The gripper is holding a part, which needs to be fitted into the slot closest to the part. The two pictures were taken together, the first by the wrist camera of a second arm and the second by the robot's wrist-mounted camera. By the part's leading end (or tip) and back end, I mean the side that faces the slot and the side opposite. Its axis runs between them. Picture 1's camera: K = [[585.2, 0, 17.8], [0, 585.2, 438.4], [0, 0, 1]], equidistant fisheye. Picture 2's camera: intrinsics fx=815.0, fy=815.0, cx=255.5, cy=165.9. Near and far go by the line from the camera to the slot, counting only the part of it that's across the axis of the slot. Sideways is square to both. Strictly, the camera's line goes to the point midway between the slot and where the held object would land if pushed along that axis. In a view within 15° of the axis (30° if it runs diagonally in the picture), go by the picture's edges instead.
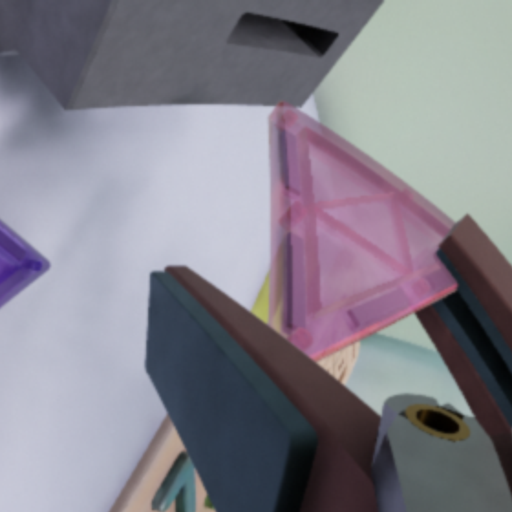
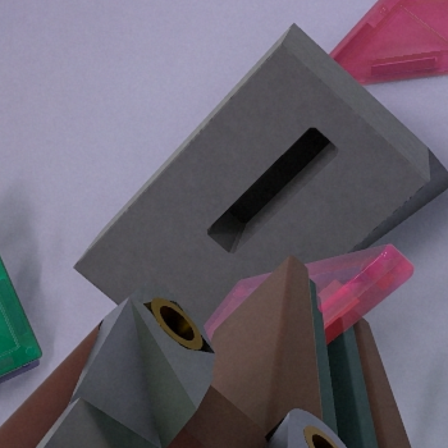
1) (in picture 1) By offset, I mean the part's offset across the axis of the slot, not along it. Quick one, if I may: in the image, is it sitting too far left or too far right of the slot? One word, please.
left
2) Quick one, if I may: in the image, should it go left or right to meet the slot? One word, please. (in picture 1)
right
